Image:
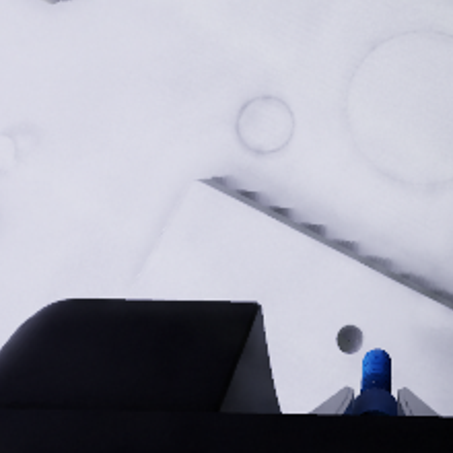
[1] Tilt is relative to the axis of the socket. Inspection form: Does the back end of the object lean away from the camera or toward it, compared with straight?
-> The back end leans 16° away from the camera.
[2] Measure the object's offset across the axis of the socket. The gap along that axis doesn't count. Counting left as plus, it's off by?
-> -8.8 mm
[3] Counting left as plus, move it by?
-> 8.8 mm
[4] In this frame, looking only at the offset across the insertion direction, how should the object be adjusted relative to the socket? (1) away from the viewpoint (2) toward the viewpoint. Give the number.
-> 1
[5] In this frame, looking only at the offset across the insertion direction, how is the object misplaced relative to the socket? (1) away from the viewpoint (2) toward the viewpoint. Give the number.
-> 2
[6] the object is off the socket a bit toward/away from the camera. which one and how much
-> toward, 4.4 mm
